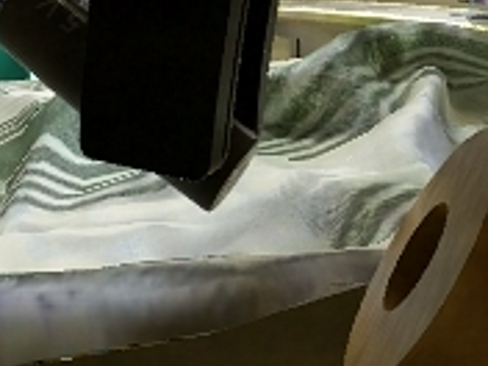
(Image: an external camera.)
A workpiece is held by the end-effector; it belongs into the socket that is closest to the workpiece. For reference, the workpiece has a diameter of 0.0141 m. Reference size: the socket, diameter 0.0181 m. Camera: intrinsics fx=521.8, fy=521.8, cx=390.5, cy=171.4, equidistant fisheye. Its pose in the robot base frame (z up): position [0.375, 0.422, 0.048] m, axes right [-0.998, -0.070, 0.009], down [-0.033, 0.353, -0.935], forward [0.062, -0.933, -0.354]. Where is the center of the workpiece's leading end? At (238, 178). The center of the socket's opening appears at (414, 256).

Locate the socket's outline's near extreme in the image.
(429, 263)

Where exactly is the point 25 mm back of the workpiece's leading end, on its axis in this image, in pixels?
(117, 88)

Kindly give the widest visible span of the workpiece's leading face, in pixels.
92 px

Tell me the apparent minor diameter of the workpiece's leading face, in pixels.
9 px

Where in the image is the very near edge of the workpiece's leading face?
(233, 177)

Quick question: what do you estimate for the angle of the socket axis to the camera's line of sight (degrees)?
76°

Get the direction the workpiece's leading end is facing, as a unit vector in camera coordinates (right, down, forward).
[0.81, 0.58, 0.13]

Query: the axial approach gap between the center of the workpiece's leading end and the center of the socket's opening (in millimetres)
28.3 mm

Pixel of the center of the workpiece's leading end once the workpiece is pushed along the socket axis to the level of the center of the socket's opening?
(397, 267)

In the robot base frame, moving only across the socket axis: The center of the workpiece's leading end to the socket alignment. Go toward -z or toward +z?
+z

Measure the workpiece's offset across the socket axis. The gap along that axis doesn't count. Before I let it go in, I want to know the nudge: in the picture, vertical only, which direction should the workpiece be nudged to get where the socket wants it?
Up

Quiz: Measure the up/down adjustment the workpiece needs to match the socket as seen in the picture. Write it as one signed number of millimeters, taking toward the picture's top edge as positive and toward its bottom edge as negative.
+2.6 mm

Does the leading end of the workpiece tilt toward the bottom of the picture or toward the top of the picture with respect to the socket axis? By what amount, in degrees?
Down, 6°

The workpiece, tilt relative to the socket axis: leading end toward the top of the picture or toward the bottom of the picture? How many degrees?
Down, 6°

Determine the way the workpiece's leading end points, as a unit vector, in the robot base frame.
[-0.82, 0.03, -0.58]

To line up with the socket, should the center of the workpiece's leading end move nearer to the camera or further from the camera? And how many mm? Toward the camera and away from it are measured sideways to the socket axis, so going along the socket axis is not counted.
Nearer, 6.4 mm

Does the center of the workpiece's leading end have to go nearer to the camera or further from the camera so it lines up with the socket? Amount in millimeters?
Nearer, 6.4 mm

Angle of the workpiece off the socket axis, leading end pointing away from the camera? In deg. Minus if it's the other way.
1

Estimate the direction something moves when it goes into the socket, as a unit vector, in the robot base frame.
[-0.87, 0.00, -0.49]

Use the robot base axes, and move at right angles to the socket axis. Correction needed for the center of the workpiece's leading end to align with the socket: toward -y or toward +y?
+y
